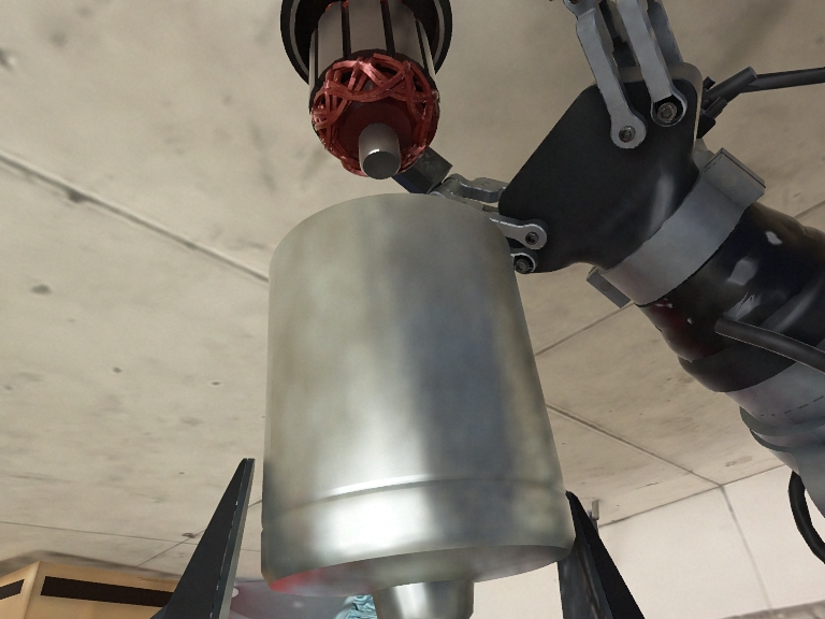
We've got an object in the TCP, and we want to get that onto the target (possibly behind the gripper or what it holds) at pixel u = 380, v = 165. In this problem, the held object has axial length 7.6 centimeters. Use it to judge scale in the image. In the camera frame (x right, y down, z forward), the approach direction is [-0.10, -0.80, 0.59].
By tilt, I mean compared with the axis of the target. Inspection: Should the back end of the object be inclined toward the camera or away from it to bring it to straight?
The back end should be inclined 5.2° toward the camera.
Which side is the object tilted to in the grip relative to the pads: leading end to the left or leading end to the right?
Left
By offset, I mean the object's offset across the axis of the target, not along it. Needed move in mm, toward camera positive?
5.1 mm
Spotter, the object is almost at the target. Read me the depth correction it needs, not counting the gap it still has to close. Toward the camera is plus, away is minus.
+5.1 mm
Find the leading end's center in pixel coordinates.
x=391, y=275
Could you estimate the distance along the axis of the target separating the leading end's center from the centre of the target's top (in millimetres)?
35.7 mm
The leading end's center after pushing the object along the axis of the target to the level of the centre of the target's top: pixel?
x=382, y=179
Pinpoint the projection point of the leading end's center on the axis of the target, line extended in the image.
x=390, y=262
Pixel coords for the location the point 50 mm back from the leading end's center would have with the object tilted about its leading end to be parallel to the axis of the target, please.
x=410, y=471
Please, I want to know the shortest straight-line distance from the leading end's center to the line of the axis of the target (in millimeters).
5.1 mm
